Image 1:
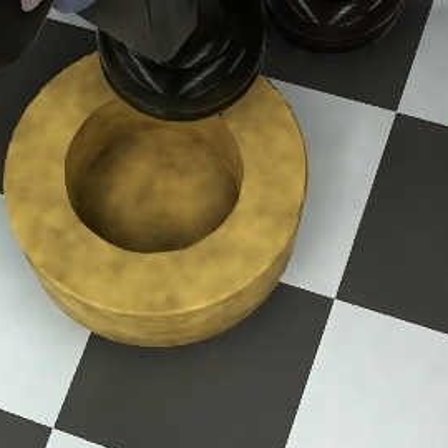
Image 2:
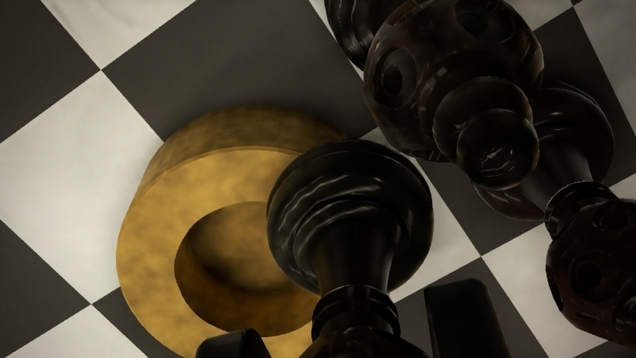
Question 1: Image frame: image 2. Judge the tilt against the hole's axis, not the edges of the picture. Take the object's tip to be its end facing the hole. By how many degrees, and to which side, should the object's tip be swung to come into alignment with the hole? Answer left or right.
2 degrees, left

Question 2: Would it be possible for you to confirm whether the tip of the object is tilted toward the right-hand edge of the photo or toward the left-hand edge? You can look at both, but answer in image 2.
It is tilted toward the right-hand edge.

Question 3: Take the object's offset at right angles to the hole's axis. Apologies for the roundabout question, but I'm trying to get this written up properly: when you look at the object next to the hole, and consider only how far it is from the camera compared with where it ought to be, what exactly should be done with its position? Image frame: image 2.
Move it farther from the camera

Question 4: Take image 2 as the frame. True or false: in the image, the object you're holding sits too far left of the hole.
False

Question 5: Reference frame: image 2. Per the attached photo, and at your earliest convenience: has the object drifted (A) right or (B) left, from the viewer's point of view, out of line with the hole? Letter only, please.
A

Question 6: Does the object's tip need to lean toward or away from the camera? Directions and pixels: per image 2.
It needs to lean away from the camera.

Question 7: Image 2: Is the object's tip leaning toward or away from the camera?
It's leaning toward the camera.
